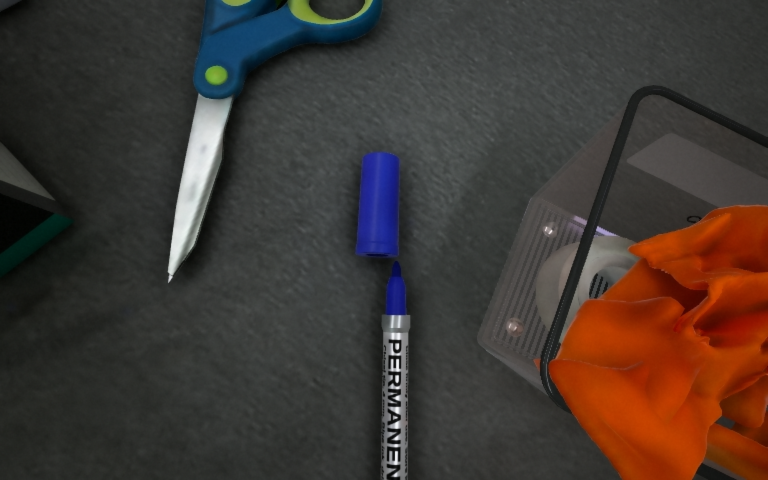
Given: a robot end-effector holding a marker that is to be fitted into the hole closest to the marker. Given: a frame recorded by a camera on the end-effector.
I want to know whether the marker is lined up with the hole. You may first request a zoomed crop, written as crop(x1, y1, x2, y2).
crop(350, 250, 450, 350)
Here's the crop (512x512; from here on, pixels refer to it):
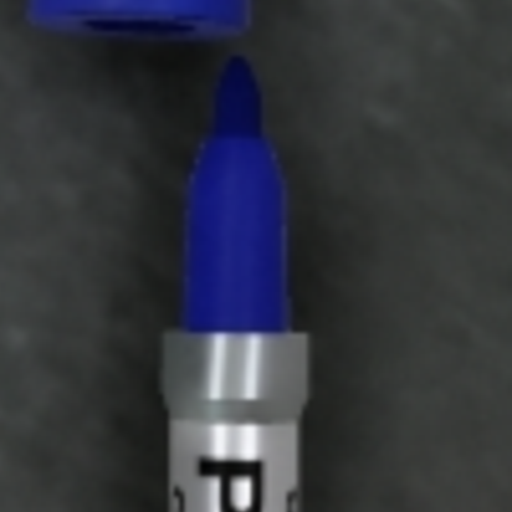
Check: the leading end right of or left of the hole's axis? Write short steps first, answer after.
Leading end at (237, 57), hole at (138, 26)
Gap along the axis ≈ 2.5 mm
Pushed straight in, it lands at (238, 28)
Its miss has a component of 100.0 px right
Scale that way ≈ 11.59 px/mm
Offset = 100.0 / 11.59 = 8.6 mm
Answer: Right
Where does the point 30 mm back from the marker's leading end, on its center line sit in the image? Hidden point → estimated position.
(233, 419)
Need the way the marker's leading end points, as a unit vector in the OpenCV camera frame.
[0.02, -0.98, 0.19]
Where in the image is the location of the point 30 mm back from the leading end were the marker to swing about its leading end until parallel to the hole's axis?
(224, 418)
